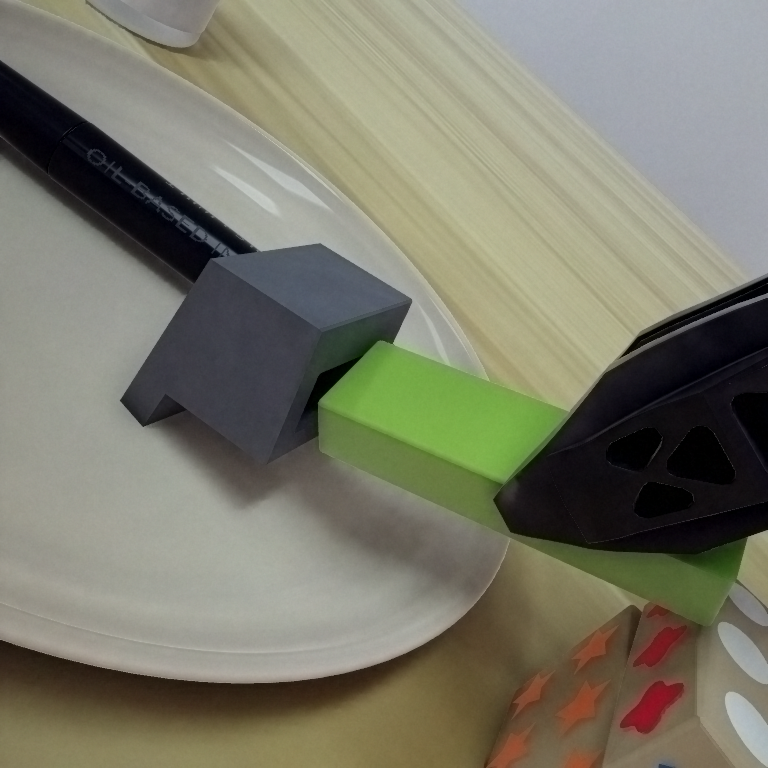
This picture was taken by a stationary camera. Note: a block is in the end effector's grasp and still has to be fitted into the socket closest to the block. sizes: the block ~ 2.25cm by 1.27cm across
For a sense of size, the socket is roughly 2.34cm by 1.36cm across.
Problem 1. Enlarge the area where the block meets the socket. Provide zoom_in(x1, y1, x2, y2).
zoom_in(170, 230, 540, 600)
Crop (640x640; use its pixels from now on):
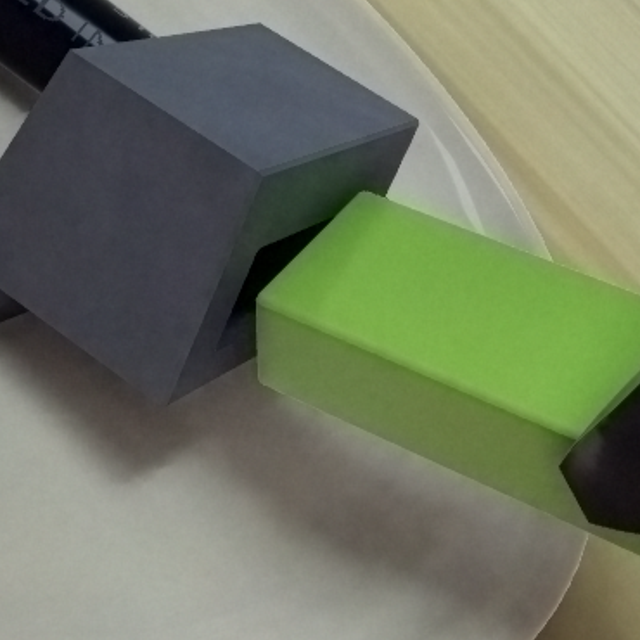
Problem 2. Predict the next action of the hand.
Swing the block's back end 10 degrees toward the bottom of the picture and 6 degrees away from the viewer, pivoting on its leading end. Turn it 22 degrees clockwise, as seen from its back end. Then push it straight in.
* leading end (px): (309,282)
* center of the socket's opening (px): (291,275)
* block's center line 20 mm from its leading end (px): (468,348)
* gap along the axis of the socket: 0.2 cm
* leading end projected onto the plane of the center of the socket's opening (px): (294,272)
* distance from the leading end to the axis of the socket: 0.1 cm
